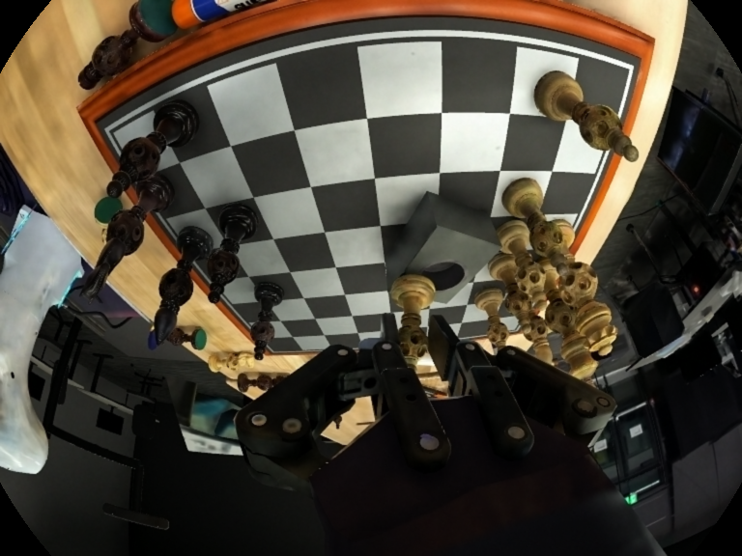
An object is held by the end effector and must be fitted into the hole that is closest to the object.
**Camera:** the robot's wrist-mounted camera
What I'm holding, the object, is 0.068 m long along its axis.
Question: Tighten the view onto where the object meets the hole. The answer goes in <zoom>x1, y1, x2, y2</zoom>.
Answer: <zoom>350, 200, 510, 360</zoom>
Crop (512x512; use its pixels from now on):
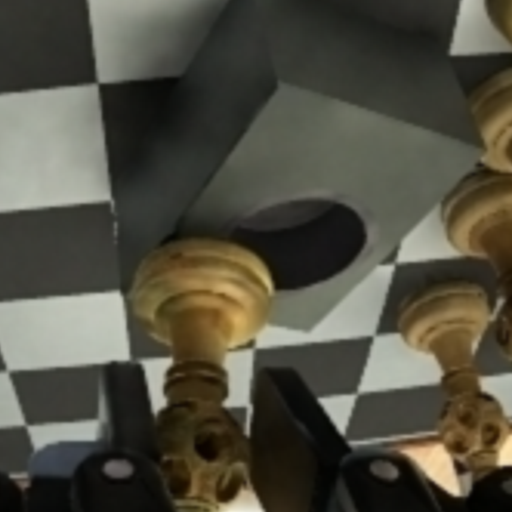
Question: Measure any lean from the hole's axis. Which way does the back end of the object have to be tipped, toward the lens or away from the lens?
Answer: Away from the lens
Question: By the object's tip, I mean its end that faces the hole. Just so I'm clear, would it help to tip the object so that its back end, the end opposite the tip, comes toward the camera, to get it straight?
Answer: No
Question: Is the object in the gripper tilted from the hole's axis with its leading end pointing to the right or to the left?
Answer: Right
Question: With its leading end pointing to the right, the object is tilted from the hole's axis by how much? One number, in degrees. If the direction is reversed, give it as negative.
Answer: 9
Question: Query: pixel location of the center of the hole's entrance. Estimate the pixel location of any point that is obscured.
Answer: (294, 247)
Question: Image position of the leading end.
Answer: (204, 279)
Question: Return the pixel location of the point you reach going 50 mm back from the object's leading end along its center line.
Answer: (188, 502)
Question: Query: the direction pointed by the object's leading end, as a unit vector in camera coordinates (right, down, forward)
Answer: [0.14, -0.77, 0.63]
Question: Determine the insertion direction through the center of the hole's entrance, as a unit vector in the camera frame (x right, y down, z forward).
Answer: [-0.03, -0.80, 0.61]
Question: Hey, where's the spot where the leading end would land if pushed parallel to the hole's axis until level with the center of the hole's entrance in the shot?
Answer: (200, 255)
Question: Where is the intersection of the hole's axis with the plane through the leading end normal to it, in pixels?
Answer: (299, 272)
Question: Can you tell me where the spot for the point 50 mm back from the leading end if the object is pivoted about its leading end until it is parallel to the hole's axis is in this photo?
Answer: (234, 507)
